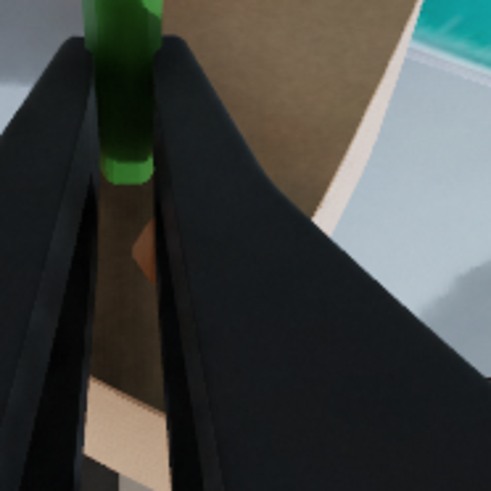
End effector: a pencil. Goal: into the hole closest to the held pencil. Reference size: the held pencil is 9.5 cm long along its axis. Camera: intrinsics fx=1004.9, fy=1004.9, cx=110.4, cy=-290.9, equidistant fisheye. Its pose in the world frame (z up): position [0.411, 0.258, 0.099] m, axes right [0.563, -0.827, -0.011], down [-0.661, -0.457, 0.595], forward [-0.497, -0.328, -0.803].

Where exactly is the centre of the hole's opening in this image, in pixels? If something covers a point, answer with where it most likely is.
(177, 250)
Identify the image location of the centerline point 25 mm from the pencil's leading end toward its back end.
(123, 31)
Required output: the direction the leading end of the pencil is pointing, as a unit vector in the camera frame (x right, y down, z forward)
[0.03, 0.84, 0.53]
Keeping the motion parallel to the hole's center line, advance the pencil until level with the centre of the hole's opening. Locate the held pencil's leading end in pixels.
(129, 193)
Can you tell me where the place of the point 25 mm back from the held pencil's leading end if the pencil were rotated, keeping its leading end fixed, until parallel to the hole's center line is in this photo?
(123, 45)
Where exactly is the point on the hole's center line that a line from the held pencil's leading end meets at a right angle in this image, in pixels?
(179, 221)
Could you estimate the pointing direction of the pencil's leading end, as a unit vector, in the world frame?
[-0.81, -0.59, 0.07]
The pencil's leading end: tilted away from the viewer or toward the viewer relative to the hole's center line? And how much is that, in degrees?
Toward, 4 deg
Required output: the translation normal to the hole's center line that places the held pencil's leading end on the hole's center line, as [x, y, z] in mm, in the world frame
[3.4, -4.7, 8.3]
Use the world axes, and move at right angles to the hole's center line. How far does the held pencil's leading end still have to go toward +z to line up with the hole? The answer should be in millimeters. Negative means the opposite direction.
8.3
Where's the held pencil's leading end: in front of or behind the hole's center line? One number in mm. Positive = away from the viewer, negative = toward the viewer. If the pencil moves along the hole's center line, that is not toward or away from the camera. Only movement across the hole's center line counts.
8.2
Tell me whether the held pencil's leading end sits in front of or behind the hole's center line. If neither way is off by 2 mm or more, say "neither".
Behind
